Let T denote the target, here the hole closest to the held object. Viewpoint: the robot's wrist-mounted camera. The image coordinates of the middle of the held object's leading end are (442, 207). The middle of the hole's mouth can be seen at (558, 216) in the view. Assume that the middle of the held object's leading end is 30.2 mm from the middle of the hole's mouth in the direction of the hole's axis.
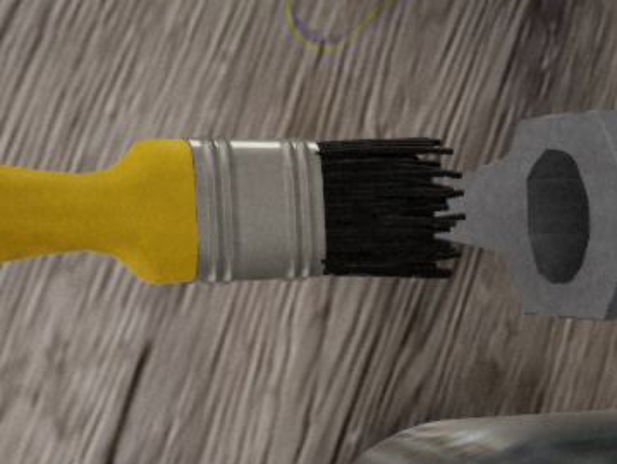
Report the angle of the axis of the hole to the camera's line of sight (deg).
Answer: 50 degrees
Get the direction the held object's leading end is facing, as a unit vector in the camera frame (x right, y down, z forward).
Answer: [0.83, -0.02, 0.56]
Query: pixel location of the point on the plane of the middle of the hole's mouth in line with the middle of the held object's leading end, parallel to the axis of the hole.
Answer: (556, 203)
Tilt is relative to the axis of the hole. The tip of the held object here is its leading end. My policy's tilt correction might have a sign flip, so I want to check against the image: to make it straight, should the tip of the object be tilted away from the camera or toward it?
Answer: The tip should be tilted toward the camera.
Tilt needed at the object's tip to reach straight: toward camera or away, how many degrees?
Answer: Toward, 2°
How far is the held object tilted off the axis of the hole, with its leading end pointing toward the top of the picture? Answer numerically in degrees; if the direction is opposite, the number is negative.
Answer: -1
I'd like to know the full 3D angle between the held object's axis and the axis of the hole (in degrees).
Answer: 2 degrees
